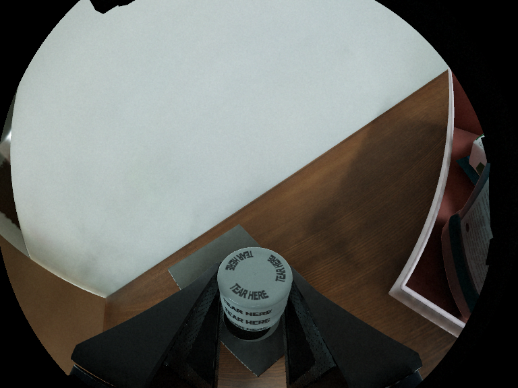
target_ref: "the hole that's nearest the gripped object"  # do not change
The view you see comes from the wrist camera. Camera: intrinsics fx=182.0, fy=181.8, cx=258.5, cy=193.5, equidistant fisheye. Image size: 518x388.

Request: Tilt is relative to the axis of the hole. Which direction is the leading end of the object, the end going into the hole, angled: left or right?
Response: right
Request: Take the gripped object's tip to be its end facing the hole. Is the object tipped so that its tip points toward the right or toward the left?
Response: Its tip points toward the right.
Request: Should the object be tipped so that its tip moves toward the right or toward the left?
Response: Its tip should move toward the left.
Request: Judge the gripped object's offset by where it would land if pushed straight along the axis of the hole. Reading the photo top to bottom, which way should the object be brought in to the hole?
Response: Toward the bottom
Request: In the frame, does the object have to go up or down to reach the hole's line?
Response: It has to go down in the frame.
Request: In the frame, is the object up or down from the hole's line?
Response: It's up from the line in the frame.
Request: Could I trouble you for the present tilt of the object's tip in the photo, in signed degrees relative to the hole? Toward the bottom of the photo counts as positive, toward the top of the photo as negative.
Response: +15°
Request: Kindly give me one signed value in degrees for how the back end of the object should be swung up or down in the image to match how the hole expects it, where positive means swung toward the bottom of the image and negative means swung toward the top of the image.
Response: +15°
